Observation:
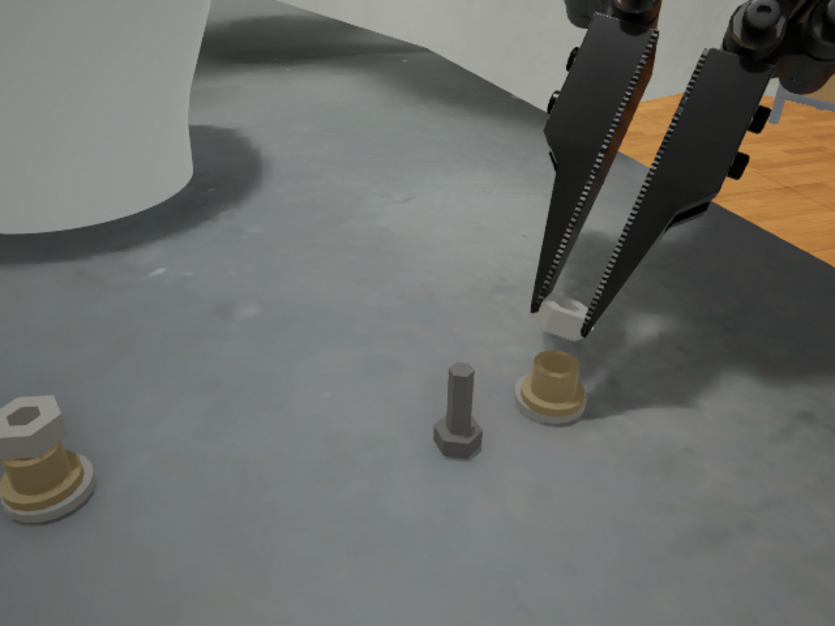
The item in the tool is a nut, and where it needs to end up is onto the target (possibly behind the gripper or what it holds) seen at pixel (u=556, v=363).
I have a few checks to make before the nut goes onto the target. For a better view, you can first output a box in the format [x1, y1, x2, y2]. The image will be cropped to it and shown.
[500, 280, 640, 420]
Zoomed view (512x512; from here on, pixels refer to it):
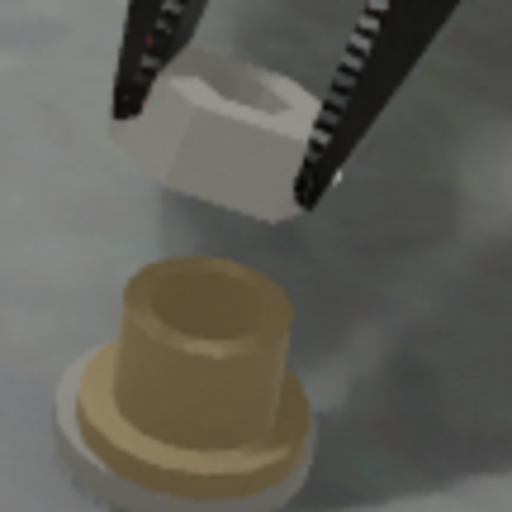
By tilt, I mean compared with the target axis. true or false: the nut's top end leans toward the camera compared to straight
false
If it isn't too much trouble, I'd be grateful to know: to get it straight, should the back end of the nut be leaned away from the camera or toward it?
Toward
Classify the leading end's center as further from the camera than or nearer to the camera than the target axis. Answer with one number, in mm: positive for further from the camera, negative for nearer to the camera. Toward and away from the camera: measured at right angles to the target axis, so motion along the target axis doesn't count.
1
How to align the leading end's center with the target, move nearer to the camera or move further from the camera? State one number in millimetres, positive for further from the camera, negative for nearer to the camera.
-1
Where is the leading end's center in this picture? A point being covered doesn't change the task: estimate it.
(212,169)
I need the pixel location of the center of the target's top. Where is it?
(207,304)
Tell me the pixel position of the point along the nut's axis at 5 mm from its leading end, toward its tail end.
(244,91)
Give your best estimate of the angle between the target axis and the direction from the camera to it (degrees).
54
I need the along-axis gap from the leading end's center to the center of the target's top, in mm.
8
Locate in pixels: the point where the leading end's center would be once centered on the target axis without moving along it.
(225,184)
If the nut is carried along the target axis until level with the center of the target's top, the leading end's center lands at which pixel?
(195,288)
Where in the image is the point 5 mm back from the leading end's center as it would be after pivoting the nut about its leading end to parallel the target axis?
(223,95)
